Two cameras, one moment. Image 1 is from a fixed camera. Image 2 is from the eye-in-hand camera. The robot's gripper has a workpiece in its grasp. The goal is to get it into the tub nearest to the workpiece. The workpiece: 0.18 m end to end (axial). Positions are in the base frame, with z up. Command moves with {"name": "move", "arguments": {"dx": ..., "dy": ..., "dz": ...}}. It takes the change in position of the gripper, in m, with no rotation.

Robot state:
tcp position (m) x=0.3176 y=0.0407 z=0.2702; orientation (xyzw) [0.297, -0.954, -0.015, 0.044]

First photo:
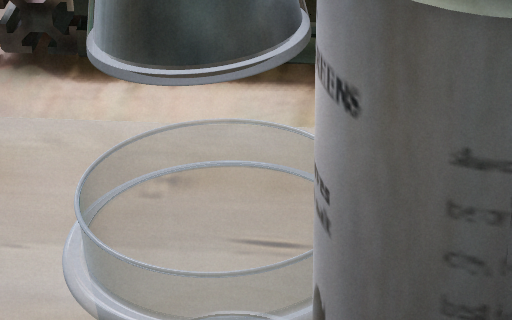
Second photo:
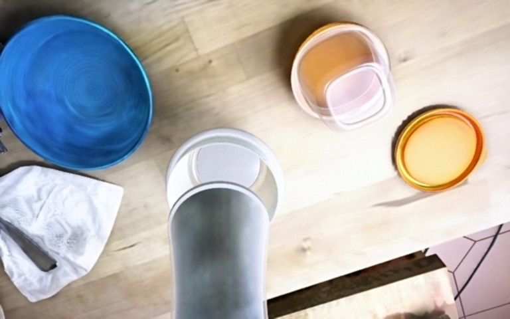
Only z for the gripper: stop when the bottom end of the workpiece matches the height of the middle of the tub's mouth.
{"name": "move", "arguments": {"dx": 0.0000, "dy": 0.0000, "dz": -0.0505}}
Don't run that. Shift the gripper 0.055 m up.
{"name": "move", "arguments": {"dx": 0.0000, "dy": 0.0000, "dz": 0.0550}}
